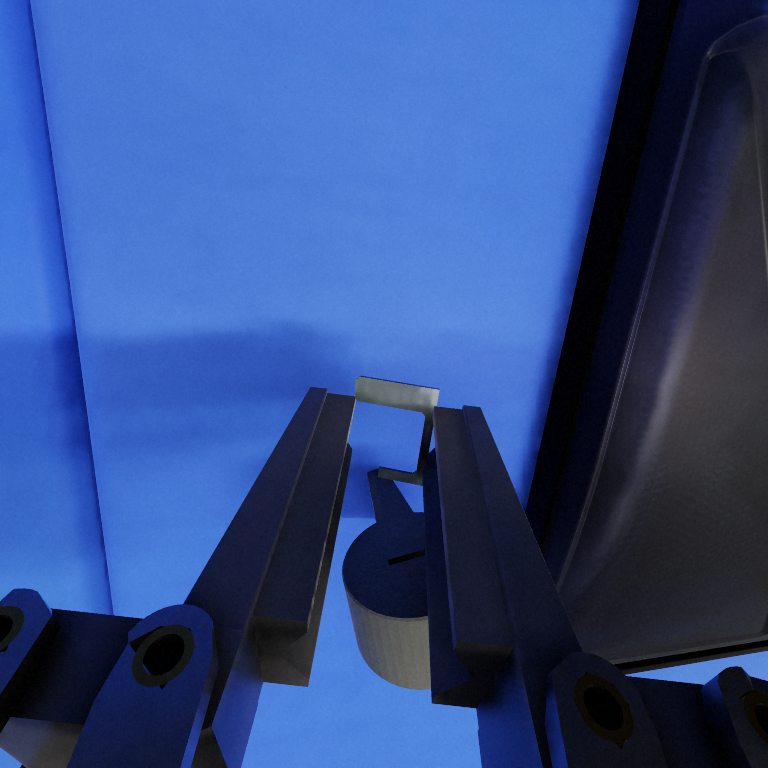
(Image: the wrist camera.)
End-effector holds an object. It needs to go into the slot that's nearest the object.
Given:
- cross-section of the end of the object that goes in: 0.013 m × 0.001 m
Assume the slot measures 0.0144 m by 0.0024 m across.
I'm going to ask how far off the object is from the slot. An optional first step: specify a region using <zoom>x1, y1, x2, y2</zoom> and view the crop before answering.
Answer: <zoom>250, 330, 490, 570</zoom>
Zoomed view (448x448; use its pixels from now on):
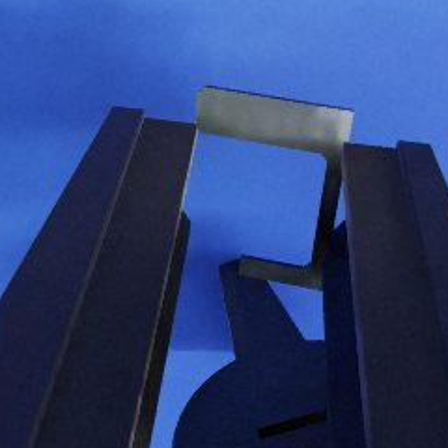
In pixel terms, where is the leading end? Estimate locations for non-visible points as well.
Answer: x=280, y=281
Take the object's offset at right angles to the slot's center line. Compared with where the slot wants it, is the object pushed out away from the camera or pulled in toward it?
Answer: Pushed out
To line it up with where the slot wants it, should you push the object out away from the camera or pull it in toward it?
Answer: Pull in
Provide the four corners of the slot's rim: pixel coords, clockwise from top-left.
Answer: x=256, y=429, x=341, y=404, x=346, y=414, x=259, y=439
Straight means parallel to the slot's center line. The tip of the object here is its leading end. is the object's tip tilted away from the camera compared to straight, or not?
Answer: yes
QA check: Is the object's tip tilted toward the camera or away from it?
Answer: The tip is tilted 3° away from the camera.
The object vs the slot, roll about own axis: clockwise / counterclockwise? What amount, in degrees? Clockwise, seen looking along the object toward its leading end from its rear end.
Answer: clockwise, 23°
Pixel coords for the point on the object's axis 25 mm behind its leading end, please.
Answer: x=303, y=129
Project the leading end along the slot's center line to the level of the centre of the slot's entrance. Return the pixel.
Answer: x=301, y=414
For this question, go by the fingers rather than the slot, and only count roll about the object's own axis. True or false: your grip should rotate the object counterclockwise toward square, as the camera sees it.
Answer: True
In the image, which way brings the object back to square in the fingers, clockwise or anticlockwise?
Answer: anticlockwise
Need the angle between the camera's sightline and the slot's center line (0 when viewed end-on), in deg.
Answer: 48°
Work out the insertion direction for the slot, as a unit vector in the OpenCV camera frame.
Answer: [0.15, 0.94, 0.30]
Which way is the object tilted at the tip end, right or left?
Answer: Left
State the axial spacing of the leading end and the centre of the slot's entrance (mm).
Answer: 25.1 mm
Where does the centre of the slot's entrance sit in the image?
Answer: x=301, y=421
